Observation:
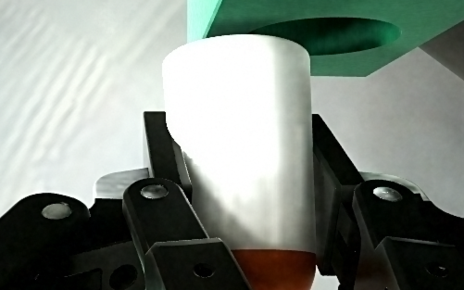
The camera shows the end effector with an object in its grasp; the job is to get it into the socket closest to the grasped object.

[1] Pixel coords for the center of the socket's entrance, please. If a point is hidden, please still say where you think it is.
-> x=319, y=38
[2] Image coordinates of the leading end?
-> x=234, y=61
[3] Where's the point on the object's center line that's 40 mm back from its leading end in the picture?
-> x=244, y=232
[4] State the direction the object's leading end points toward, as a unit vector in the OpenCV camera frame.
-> [0.00, -0.95, 0.31]
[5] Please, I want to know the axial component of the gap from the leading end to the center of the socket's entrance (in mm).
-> 5 mm
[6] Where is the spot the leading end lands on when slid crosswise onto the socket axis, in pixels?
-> x=320, y=59
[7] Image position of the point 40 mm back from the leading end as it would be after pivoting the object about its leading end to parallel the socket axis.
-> x=236, y=233
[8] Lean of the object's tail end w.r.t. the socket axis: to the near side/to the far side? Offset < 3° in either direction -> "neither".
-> near side
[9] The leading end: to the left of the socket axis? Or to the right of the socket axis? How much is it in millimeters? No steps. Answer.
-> left, 20 mm
